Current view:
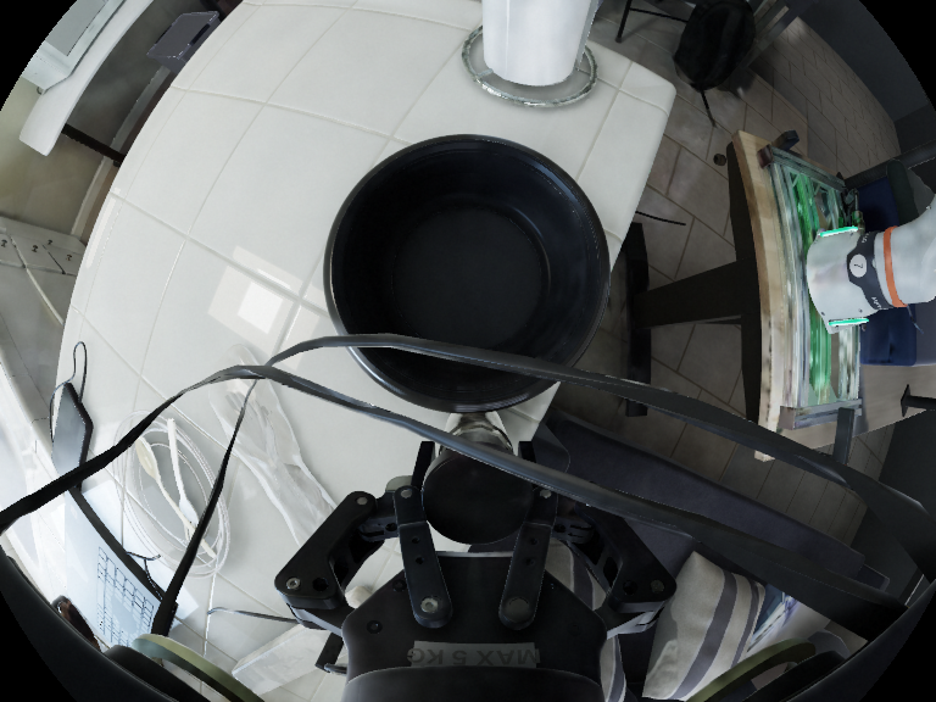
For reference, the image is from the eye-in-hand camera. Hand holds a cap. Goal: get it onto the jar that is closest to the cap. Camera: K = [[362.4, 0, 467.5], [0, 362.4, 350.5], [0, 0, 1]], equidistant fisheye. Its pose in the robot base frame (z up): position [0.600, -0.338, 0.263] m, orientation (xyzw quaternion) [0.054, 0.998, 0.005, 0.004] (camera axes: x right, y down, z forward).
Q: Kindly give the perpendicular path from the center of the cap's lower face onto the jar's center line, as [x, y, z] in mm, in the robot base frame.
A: [-0.4, -0.1, 0.0]
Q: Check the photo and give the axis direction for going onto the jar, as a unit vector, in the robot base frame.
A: [0.00, 0.00, -1.00]
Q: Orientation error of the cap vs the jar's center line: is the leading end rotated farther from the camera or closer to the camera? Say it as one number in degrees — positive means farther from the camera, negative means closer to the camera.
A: -8
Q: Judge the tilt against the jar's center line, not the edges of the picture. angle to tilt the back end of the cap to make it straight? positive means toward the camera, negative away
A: +8°
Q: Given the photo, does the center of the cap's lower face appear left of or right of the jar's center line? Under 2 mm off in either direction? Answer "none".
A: none
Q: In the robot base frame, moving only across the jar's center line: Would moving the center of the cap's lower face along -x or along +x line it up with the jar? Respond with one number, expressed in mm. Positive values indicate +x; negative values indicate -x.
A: 0
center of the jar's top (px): (476, 464)
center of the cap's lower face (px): (476, 489)
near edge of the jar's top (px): (474, 427)
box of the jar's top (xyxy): [438, 428, 514, 498]
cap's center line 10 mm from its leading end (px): (477, 501)
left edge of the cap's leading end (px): (423, 491)
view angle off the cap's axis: 30°
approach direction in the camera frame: [0.01, -0.01, 1.00]
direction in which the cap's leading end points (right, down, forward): [0.00, -0.14, 0.99]
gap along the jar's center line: 33 mm
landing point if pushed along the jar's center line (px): (475, 464)
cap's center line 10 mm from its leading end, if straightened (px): (477, 499)
